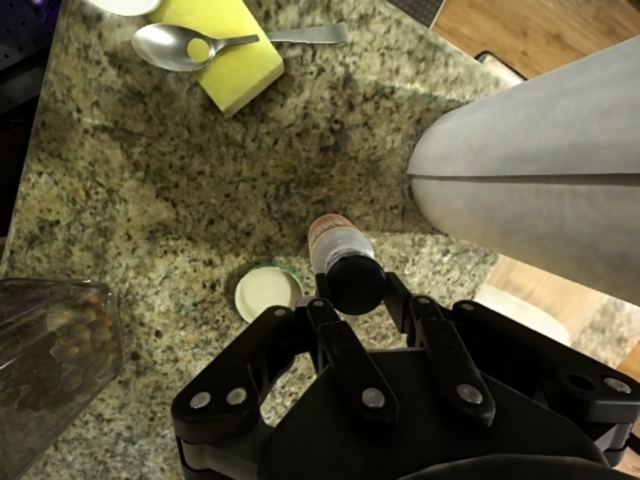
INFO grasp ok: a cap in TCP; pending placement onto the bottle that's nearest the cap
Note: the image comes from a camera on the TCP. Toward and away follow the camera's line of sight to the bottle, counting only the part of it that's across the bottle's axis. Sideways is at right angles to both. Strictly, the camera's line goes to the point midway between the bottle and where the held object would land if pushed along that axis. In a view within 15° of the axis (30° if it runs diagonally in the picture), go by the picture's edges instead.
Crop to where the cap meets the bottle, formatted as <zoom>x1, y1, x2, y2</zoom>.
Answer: <zoom>310, 230, 410, 330</zoom>
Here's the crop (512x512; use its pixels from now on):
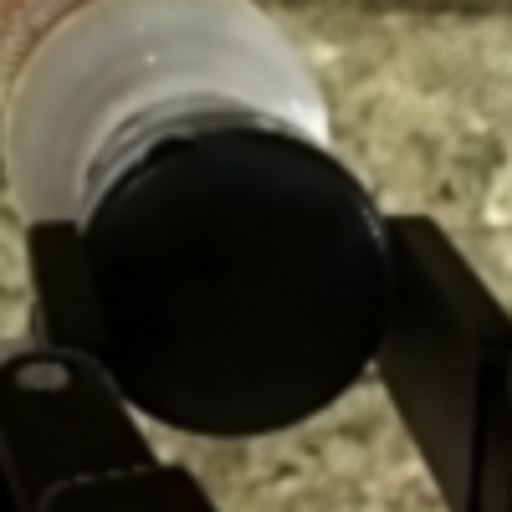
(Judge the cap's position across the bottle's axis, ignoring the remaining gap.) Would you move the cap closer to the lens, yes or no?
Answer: Yes
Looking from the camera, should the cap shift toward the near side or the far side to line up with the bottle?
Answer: Near side
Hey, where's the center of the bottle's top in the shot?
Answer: (196, 204)
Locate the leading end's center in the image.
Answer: (218, 253)
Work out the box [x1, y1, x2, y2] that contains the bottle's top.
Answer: [80, 92, 309, 312]
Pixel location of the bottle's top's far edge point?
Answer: (244, 300)
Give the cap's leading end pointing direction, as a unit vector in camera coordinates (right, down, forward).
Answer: [-0.03, -0.18, 0.98]
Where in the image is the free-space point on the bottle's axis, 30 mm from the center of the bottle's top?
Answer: (244, 299)
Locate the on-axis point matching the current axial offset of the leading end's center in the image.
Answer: (203, 219)
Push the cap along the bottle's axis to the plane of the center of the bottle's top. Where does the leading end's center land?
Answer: (210, 238)
